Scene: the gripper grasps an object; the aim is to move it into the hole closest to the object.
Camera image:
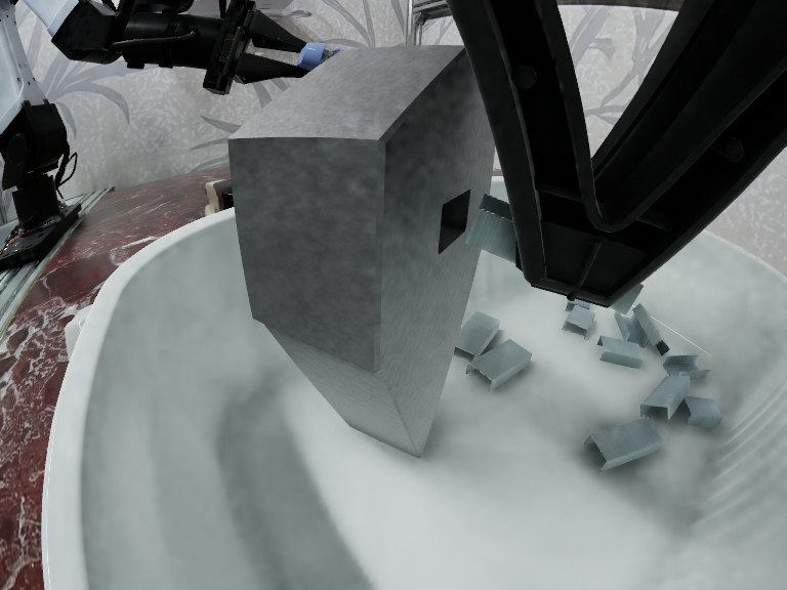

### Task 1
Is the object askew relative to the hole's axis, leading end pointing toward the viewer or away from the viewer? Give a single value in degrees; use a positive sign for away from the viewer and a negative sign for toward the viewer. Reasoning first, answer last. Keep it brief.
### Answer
If it were straight, the object would be seen about 77° from end-on
It's seen about 90° from end-on
Its tail end leans 90 - 77 = 13° away from the viewer, so its leading end points toward the viewer
So: -13
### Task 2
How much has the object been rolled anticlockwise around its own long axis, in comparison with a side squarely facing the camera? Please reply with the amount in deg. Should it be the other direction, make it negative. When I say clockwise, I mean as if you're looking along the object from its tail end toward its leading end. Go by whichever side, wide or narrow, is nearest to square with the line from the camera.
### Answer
15
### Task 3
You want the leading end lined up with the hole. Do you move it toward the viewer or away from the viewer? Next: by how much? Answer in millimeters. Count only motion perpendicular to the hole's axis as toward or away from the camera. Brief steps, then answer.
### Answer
Leading end at (475, 216), hole at (455, 219)
Gap along the axis ≈ 4.3 mm
Pushed straight in, it lands at (451, 211)
Its miss has a component of 5.7 px toward the viewer
Scale that way ≈ 1.64 px/mm
Offset = 5.7 / 1.64 = 3.5 mm
So: 3.5 mm away
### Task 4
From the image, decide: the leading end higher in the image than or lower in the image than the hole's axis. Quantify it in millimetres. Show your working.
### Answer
Leading end at (475, 216), hole at (455, 219)
Gap along the axis ≈ 4.3 mm
Pushed straight in, it lands at (451, 211)
Its miss has a component of 7.2 px toward the top of the picture
Scale that way ≈ 5.64 px/mm
Offset = 7.2 / 5.64 = 1.3 mm
So: 1.3 mm higher
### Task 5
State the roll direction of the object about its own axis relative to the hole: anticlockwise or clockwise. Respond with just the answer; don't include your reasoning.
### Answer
Clockwise
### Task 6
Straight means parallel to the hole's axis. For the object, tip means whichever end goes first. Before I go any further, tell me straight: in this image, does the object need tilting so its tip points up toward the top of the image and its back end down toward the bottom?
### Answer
No
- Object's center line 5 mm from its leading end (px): (503, 227)
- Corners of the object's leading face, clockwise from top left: (484, 193), (473, 222), (464, 244), (478, 208)
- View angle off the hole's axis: 74°
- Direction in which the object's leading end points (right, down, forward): [-0.91, -0.39, 0.14]
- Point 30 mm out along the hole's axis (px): (619, 262)
